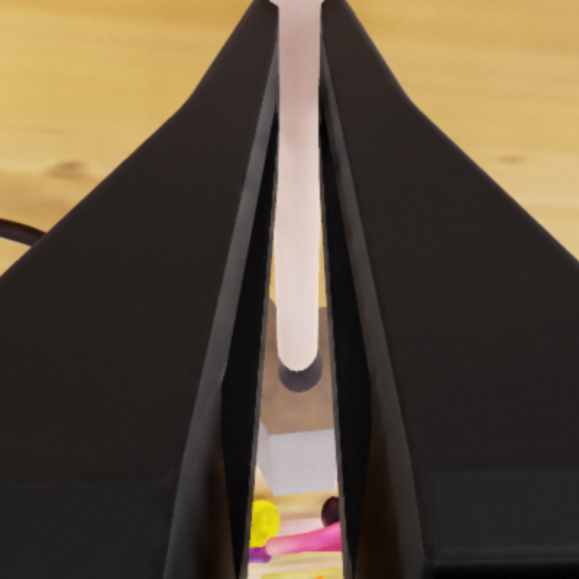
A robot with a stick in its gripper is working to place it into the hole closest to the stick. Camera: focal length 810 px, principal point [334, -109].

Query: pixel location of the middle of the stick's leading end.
[297, 357]

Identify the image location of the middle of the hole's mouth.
[300, 367]

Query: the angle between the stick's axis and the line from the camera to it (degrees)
27

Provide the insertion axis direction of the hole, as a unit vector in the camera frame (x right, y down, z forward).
[-0.02, 0.77, 0.64]

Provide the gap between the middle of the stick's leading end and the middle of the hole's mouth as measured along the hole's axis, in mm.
11

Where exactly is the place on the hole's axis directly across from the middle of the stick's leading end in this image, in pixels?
[299, 344]

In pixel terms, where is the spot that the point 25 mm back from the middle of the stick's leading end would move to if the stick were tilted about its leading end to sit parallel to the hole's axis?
[296, 301]

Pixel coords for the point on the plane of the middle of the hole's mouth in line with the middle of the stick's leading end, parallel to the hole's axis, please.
[297, 380]

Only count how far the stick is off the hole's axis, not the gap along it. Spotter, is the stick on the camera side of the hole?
Yes

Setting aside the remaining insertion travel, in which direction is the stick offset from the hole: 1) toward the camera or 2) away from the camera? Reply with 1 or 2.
1

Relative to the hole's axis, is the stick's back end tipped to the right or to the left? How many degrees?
1 degree right

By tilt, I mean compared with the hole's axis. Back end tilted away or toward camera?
away

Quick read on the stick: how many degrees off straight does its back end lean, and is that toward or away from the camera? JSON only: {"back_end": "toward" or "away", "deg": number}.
{"back_end": "away", "deg": 7}
